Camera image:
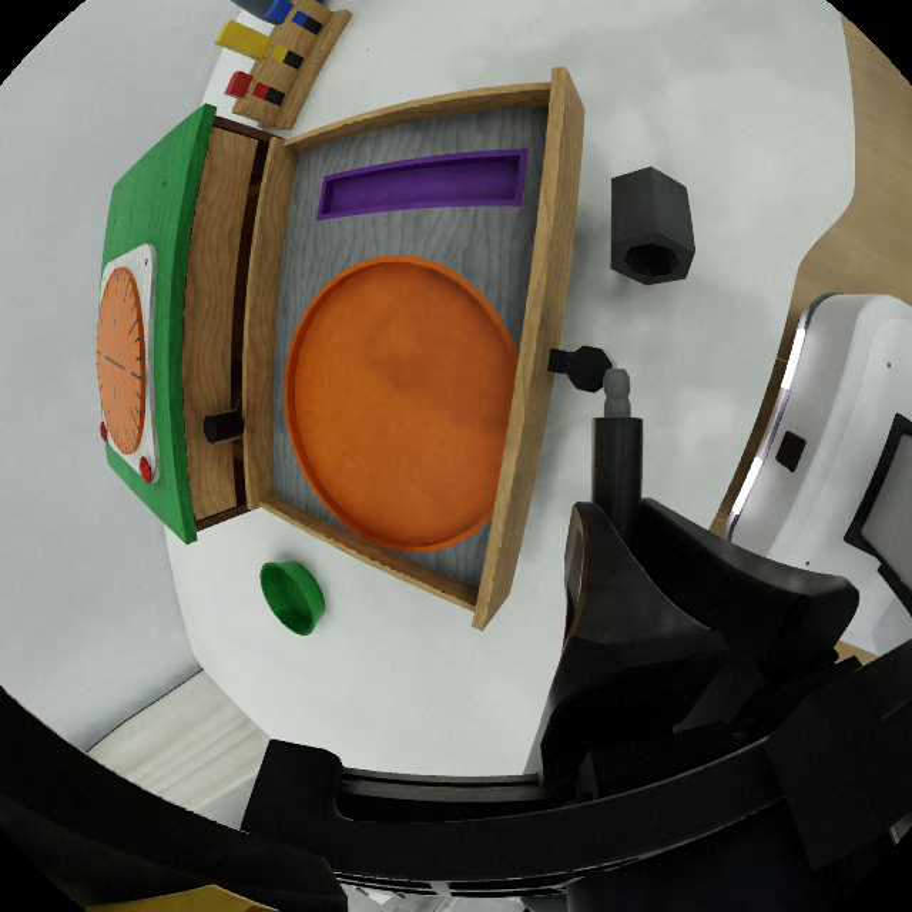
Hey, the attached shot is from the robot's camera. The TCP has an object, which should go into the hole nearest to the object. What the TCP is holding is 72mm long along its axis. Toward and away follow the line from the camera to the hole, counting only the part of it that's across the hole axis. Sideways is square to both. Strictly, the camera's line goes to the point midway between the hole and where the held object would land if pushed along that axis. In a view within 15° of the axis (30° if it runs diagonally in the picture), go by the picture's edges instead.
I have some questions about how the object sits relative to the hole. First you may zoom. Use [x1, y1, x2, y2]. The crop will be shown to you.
[410, 170, 820, 580]
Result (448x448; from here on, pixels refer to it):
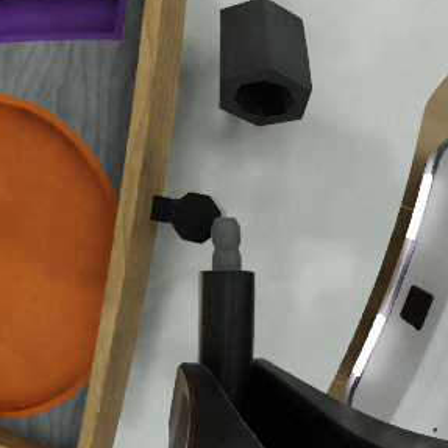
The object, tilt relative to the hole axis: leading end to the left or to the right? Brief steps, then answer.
Leading end at (225, 218)
30 mm back along its center line: (226, 332)
If it were straight, that would be at (213, 330)
The difference has a component of 12.1 px to the right
At about 3.81 px/mm, that's 12.1 / 3.81 = 3.2 mm
Its back end leans asin(3.2 / 30) = 6° that way, so its leading end points to the left
Answer: left
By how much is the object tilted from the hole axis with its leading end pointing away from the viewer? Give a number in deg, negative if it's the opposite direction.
-13
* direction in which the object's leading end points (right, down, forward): [0.00, -1.00, -0.05]
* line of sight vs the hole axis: 53°
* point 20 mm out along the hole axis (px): (265, 154)
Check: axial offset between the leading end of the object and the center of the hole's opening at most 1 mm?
no
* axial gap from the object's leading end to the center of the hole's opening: 42.5 mm
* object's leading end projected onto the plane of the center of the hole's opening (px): (230, 90)
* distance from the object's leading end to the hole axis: 11.0 mm
